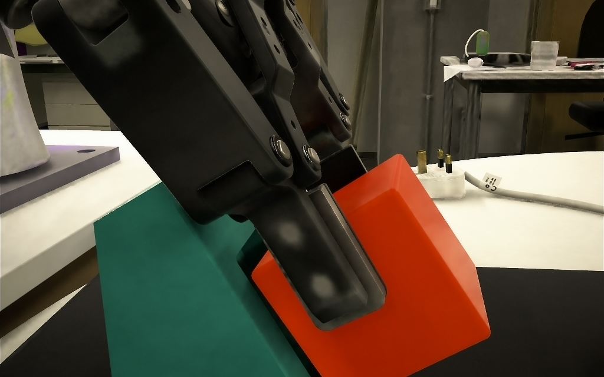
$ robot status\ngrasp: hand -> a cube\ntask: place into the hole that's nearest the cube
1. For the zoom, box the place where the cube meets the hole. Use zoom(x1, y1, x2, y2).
zoom(140, 47, 470, 377)
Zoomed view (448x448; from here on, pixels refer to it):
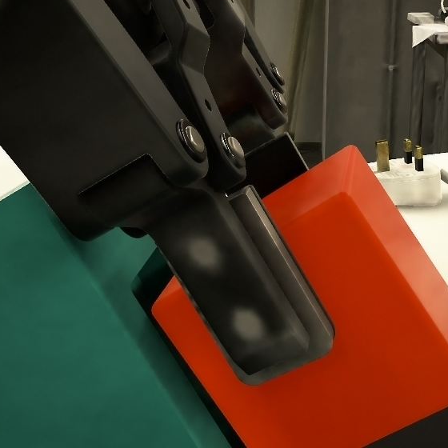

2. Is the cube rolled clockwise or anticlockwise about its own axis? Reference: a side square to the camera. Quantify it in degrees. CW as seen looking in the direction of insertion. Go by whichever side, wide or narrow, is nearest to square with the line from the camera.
anticlockwise, 17°

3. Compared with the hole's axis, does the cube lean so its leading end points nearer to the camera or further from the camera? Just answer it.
further

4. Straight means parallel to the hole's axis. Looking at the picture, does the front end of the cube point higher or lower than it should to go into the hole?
lower

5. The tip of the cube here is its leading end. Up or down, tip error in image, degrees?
Down 3°

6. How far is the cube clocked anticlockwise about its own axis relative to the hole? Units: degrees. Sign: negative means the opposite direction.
-2

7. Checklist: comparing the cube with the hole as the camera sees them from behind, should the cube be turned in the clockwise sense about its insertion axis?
No

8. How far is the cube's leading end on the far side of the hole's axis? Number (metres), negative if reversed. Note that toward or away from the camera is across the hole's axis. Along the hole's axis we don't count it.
0.0018

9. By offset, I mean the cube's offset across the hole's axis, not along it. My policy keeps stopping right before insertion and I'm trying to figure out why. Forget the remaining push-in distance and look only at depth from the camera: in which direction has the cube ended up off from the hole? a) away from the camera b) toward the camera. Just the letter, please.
a
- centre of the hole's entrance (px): (211, 331)
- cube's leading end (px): (232, 350)
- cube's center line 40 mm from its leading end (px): (371, 273)
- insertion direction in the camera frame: [-0.84, 0.46, 0.28]
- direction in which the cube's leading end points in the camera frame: [-0.80, 0.51, 0.31]
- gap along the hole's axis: 0.0022 m
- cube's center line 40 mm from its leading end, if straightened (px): (377, 282)
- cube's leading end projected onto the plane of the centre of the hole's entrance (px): (225, 354)
